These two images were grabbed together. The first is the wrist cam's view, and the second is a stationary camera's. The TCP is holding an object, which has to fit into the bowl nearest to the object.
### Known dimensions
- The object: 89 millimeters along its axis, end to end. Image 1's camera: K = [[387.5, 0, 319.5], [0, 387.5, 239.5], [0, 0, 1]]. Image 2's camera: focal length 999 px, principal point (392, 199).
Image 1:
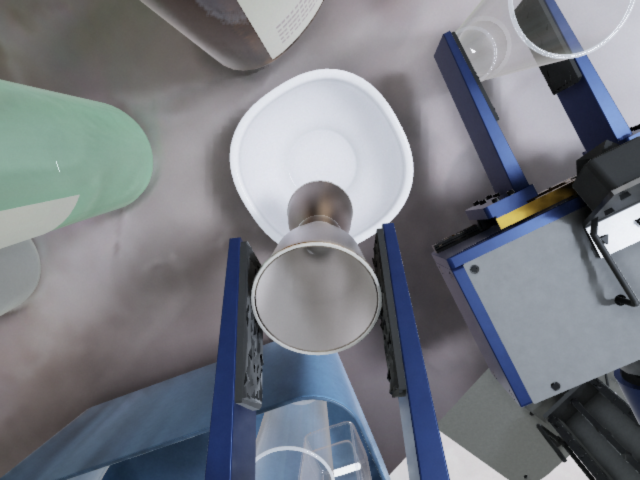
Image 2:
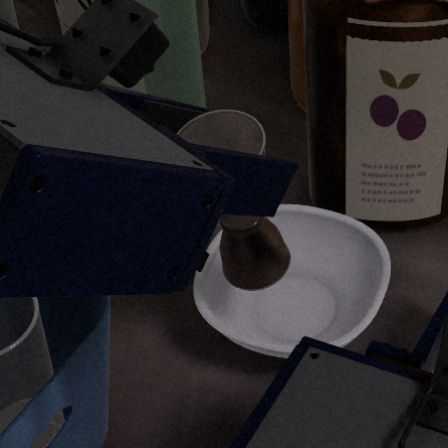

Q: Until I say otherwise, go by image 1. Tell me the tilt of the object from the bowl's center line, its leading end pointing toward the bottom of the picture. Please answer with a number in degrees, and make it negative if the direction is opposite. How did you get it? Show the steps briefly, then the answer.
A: Leading end at (320, 212)
50 mm back along its center line: (320, 252)
If it were straight, that would be at (318, 232)
The difference has a component of 20.5 px toward the bottom of the picture
At about 2.37 px/mm, that's 20.5 / 2.37 = 8.6 mm
Its rear end leans asin(8.6 / 50) = 10° that way, so its leading end points toward the top of the picture
Answer: -10
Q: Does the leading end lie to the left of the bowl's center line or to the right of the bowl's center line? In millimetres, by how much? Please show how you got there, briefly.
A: Leading end at (320, 212), bowl at (321, 167)
Gap along the axis ≈ 24.2 mm
Pushed straight in, it lands at (320, 205)
Its miss has a component of 1.0 px left
Scale that way ≈ 1.71 px/mm
Offset = 1.0 / 1.71 = 0.6 mm
Answer: 0.6 mm left
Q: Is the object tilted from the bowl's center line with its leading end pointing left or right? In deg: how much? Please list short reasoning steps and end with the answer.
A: Leading end at (320, 212)
50 mm back along its center line: (320, 252)
If it were straight, that would be at (318, 232)
The difference has a component of 1.3 px right
At about 2.44 px/mm, that's 1.3 / 2.44 = 0.5 mm
Its rear end leans asin(0.5 / 50) = 1° that way, so its leading end points left
Answer: 1° left
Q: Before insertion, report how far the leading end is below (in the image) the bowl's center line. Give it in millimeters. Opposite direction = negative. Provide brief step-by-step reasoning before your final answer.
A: Leading end at (320, 212), bowl at (321, 167)
Gap along the axis ≈ 24.2 mm
Pushed straight in, it lands at (320, 205)
Its miss has a component of 38.1 px toward the bottom of the picture
Scale that way ≈ 1.71 px/mm
Offset = 38.1 / 1.71 = 22.3 mm
Answer: 22.3
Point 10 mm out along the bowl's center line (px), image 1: (321, 168)
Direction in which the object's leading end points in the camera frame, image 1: [0.00, -0.40, 0.92]
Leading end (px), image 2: (256, 262)
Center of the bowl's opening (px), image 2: (293, 272)
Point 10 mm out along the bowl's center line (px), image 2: (292, 259)
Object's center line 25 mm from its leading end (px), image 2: (246, 232)
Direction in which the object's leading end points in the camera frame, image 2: [0.08, 0.61, 0.79]
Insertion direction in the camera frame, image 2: [-0.04, 0.71, 0.70]
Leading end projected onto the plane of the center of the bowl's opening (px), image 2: (259, 292)
